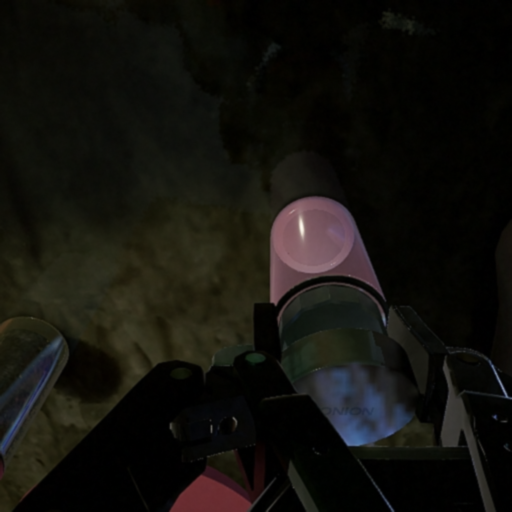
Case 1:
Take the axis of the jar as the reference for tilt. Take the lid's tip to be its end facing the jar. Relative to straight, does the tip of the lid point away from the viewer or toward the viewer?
toward

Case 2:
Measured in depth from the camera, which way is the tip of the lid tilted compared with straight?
Toward the camera

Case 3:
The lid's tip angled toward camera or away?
toward
